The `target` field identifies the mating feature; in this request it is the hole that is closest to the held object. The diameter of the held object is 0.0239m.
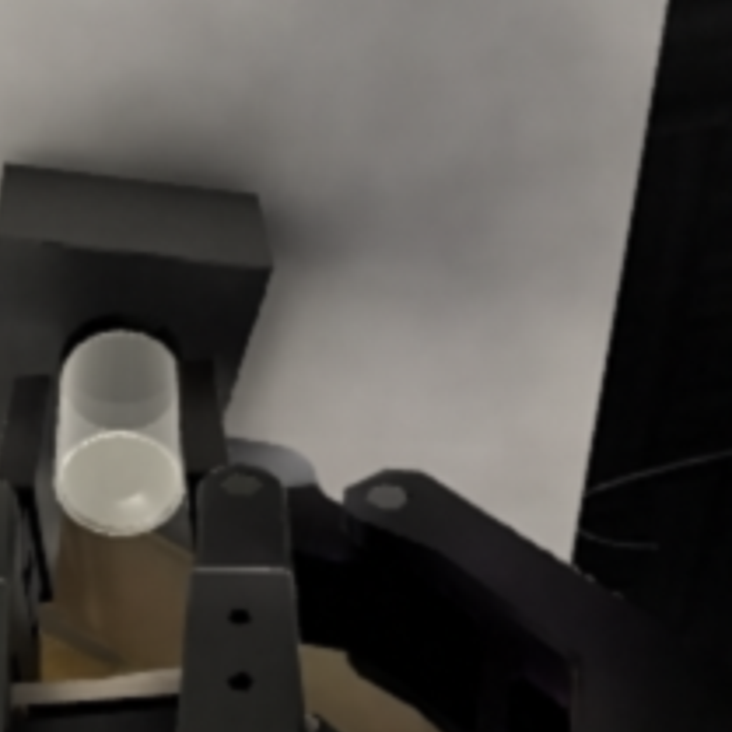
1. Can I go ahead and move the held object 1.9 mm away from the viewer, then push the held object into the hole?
No. That move goes the wrong way. Tilt the held object's back end 14 degrees away from the viewer, pivoting on its leading end. Move the held object 1.9 mm toward the viewer. Then slide it straight in.
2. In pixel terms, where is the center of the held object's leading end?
[121, 383]
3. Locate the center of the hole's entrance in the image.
[121, 360]
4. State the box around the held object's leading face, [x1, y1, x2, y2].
[61, 330, 181, 434]
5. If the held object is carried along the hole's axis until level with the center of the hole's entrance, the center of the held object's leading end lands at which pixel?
[120, 367]
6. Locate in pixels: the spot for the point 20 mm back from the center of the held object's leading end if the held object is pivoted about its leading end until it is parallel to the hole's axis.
[122, 461]
